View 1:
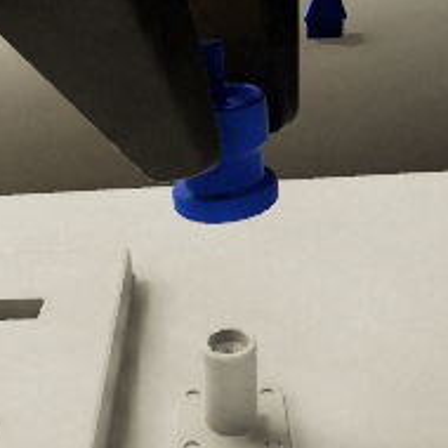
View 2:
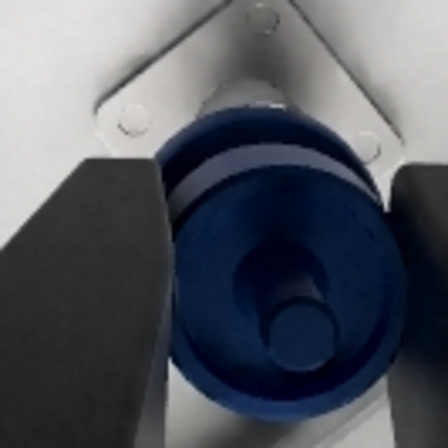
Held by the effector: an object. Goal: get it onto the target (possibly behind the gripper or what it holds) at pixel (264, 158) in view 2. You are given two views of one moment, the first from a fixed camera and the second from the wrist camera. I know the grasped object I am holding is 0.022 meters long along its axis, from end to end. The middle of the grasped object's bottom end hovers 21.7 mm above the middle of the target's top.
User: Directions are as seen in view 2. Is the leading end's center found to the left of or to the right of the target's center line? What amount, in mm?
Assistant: 2.3 mm left
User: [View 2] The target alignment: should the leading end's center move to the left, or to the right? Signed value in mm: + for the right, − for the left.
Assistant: 2.3
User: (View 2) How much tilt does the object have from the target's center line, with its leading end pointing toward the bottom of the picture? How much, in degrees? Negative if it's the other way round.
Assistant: -4
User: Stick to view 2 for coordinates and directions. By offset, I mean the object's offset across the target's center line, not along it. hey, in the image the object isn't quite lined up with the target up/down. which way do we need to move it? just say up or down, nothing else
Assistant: up
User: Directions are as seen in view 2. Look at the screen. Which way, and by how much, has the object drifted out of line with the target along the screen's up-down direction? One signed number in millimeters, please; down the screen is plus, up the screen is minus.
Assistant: +1.3 mm
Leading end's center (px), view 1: (226, 202)
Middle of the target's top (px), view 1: (228, 341)
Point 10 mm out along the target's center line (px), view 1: (226, 284)
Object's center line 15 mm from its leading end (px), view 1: (213, 97)
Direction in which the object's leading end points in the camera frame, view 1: [0.17, 0.88, 0.44]
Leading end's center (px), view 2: (254, 227)
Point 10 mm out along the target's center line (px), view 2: (276, 178)
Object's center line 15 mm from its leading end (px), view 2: (284, 295)
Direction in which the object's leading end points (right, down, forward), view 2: [0.04, -0.11, 0.99]
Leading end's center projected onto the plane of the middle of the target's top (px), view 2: (230, 177)
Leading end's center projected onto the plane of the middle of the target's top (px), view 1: (230, 331)
